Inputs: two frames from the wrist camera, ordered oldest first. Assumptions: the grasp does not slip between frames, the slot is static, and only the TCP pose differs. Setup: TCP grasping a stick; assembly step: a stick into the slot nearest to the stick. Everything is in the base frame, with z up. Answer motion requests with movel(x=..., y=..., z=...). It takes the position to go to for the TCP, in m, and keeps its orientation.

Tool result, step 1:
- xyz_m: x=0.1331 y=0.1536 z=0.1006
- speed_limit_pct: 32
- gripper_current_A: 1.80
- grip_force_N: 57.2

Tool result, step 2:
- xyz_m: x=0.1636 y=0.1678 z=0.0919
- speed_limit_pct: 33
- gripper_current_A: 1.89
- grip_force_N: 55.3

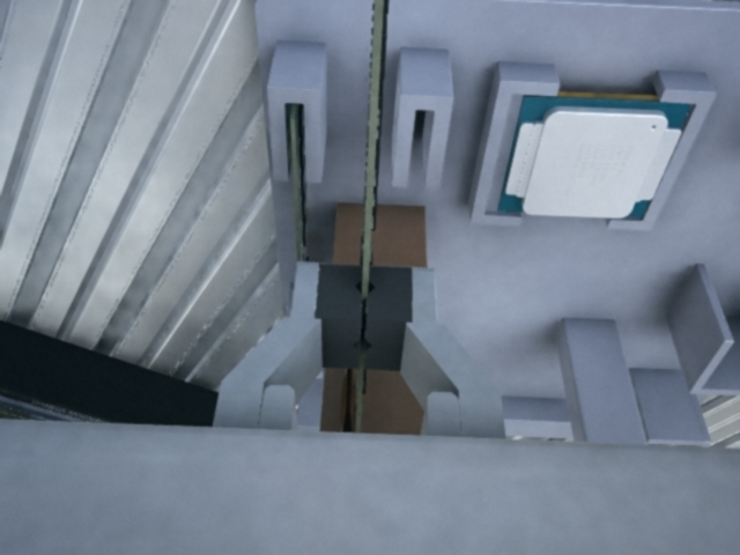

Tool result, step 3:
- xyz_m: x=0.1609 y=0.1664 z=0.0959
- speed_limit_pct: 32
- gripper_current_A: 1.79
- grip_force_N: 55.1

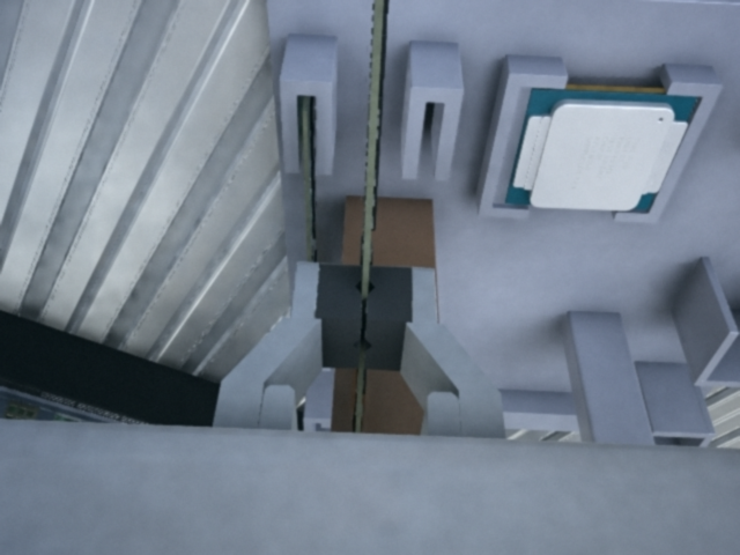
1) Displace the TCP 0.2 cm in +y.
movel(x=0.1609, y=0.1684, z=0.0959)
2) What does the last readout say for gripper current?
1.79 A
